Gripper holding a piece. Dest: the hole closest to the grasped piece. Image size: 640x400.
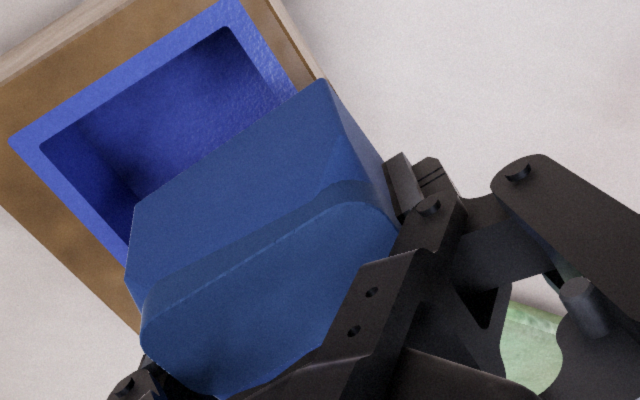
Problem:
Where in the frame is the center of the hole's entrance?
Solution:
(197, 175)

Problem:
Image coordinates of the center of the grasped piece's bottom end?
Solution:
(290, 222)

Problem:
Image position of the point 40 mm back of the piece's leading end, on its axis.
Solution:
(308, 318)

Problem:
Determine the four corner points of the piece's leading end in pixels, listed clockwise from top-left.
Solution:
(126, 205), (323, 74), (438, 237), (266, 337)

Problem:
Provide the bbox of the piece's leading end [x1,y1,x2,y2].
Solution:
[126, 74, 438, 337]

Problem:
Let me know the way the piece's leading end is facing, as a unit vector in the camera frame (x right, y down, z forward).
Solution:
[-0.14, -0.55, 0.82]

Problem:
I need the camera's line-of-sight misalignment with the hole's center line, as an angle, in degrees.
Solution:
30°

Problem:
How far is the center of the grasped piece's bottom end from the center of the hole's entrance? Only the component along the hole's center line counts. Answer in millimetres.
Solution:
16.2 mm

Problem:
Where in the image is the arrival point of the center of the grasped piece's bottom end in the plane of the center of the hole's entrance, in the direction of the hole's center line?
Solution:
(285, 193)

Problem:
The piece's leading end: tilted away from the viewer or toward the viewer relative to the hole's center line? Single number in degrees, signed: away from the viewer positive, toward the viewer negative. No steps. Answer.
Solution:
-1

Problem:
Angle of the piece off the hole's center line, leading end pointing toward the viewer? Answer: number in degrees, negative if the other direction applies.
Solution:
1

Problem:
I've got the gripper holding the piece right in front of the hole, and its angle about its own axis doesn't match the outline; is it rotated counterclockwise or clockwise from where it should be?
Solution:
It's rotated 4° counterclockwise from where it should be.

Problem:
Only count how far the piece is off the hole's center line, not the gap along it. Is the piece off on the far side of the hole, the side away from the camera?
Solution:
Yes

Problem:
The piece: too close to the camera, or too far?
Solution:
Too far

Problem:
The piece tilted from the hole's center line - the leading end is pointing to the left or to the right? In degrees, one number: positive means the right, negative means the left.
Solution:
0
